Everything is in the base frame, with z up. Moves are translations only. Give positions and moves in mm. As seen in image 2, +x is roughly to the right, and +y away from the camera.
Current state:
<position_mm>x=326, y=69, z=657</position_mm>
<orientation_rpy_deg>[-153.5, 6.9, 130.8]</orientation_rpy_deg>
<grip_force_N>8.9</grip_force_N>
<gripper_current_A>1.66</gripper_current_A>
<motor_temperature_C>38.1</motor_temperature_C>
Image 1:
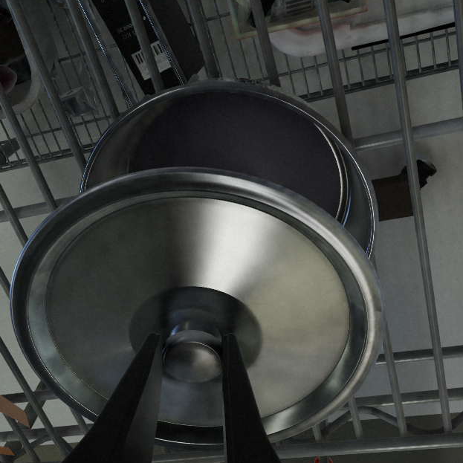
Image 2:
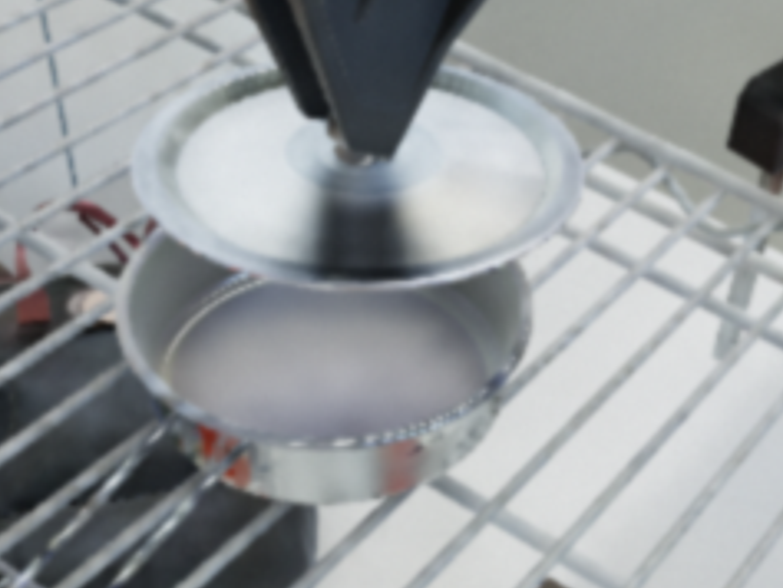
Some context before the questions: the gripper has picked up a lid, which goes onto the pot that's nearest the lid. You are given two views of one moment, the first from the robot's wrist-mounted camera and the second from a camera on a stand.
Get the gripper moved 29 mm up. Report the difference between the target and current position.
x=0, y=0, z=29
